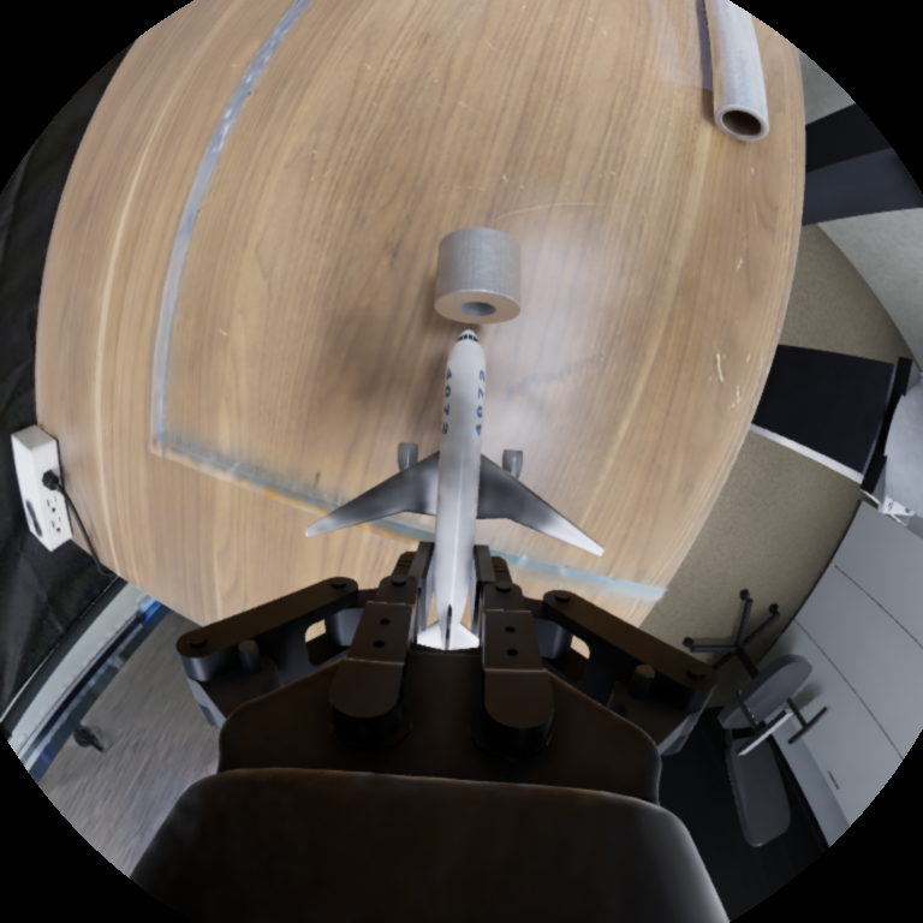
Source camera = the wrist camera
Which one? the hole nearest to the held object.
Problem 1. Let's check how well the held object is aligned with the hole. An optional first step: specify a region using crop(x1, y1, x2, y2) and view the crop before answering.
crop(380, 280, 560, 460)
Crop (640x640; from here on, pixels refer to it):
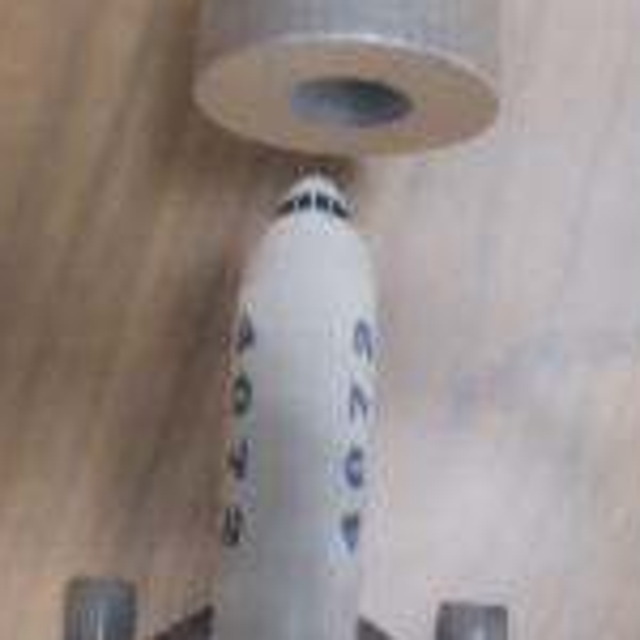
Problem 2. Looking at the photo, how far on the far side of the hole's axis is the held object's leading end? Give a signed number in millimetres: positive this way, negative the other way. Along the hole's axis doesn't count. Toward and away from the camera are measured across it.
-0.8
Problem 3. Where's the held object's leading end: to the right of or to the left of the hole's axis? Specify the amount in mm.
3.2 mm left
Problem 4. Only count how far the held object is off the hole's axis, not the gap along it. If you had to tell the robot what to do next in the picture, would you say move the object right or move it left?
I'd say move it right.
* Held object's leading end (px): [315, 176]
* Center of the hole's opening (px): [346, 103]
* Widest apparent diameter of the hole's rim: 133 px
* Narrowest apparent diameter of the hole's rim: 50 px
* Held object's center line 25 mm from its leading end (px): [302, 378]
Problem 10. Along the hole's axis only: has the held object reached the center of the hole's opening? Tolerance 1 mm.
No
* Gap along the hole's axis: 10.0 mm
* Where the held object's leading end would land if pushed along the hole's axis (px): [320, 99]
